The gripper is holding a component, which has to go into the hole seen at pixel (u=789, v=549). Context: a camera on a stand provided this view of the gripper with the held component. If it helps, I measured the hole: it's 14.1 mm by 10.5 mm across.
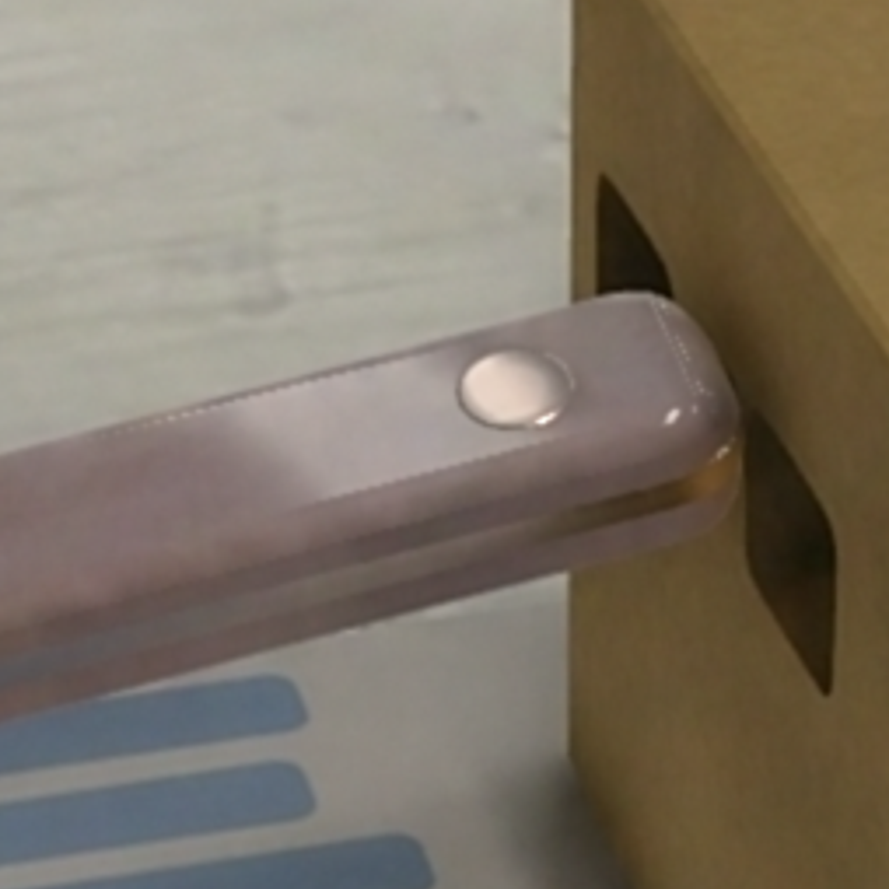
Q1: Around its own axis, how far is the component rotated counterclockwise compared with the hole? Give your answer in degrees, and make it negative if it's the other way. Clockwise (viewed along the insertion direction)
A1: -11

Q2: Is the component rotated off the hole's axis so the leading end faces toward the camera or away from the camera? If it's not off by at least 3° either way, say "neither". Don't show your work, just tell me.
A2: toward

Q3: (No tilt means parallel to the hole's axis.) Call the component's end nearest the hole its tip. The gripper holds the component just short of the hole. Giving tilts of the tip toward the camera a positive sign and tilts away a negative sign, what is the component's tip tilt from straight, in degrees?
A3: +6°

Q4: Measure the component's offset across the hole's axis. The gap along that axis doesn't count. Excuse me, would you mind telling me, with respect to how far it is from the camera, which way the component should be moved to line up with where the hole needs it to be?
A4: Nearer the camera

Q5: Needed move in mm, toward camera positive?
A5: 4.8 mm
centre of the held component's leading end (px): (734, 394)
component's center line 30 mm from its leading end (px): (158, 546)
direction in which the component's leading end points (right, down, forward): [0.96, -0.26, 0.09]

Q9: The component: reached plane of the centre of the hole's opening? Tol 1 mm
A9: yes
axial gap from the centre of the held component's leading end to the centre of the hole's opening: 0.3 mm
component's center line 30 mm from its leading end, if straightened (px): (153, 480)
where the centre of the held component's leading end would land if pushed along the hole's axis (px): (739, 393)
